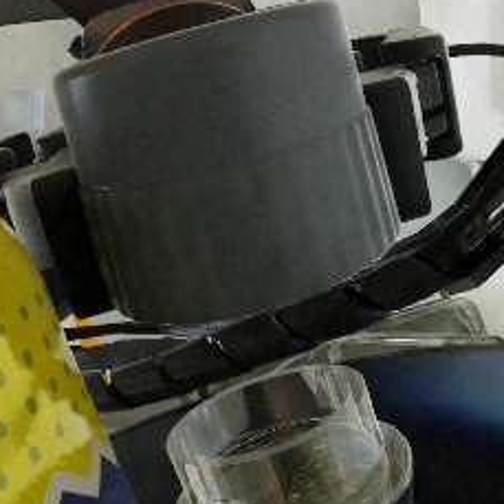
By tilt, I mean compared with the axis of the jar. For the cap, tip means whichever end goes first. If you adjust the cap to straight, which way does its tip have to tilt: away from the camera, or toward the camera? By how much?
Toward the camera, 10 degrees
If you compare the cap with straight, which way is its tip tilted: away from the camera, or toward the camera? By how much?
Away from the camera, 10 degrees
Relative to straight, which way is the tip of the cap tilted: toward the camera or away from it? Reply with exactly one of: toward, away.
away
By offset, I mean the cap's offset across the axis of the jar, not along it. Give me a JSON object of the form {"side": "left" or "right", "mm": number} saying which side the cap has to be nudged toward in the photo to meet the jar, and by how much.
{"side": "left", "mm": 6.2}
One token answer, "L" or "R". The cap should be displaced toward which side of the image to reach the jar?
L
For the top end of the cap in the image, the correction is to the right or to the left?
left
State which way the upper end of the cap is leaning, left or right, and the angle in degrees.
Right, 2 degrees
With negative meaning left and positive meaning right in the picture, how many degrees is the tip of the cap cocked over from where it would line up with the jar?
-2°
